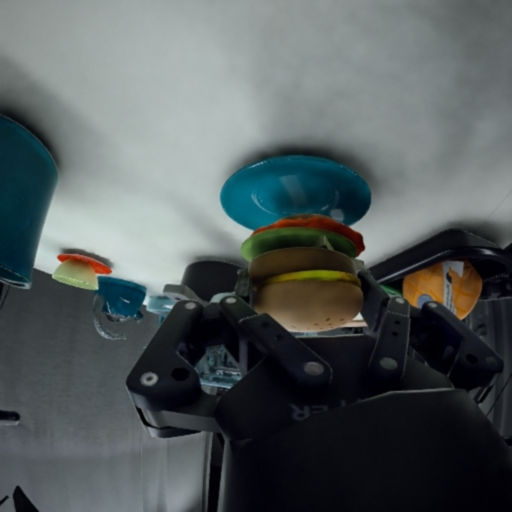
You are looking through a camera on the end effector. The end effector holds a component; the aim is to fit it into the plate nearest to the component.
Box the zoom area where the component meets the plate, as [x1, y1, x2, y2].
[130, 110, 390, 370]
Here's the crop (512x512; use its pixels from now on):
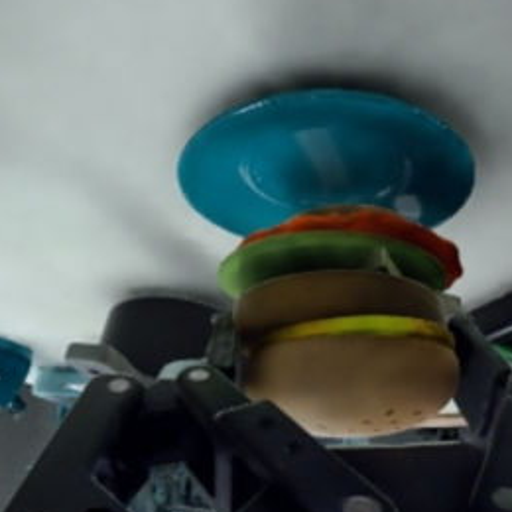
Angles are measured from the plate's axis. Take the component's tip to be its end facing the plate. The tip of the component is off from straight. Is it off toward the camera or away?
away
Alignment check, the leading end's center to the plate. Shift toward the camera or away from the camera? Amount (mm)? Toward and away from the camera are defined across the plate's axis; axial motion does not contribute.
toward, 11.8 mm
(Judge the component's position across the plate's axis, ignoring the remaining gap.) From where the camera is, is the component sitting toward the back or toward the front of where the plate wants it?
back
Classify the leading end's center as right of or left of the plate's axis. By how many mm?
right, 6.6 mm
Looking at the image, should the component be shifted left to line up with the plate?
Yes
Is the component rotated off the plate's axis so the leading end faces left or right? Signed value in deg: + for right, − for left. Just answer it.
-1.7
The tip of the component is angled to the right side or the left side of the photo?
It is angled to the left side.
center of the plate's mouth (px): [325, 192]
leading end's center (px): [345, 238]
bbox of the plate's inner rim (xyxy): [184, 101, 467, 249]
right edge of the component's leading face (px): [416, 236]
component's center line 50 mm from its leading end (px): [349, 382]
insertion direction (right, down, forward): [0.06, -0.94, 0.33]
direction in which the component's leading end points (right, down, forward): [0.04, -0.93, 0.37]
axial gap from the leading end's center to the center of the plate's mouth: 11.5 mm
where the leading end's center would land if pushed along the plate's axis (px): [345, 208]
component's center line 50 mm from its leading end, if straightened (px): [344, 383]
